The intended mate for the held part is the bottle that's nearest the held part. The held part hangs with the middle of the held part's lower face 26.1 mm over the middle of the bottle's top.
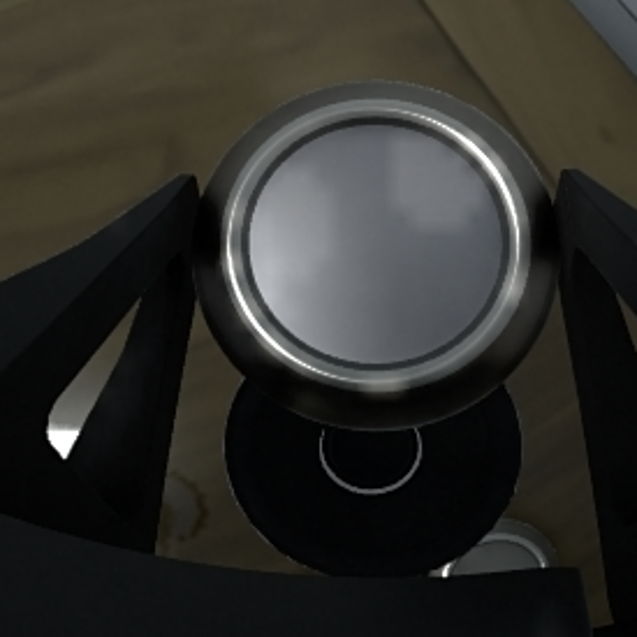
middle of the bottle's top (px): (375, 447)
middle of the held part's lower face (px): (375, 253)
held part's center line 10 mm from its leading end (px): (375, 241)
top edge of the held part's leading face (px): (377, 93)
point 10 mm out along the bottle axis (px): (378, 446)
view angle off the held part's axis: 11 degrees
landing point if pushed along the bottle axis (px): (367, 288)
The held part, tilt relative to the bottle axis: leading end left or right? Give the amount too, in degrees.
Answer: right, 4 degrees
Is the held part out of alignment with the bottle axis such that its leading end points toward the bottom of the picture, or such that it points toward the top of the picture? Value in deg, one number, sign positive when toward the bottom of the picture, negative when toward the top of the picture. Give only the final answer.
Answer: -6
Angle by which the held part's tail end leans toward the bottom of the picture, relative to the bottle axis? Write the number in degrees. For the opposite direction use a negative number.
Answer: +6
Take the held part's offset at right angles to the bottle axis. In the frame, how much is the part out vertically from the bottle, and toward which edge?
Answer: 35 mm, toward the top edge
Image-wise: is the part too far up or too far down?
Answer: Too far up
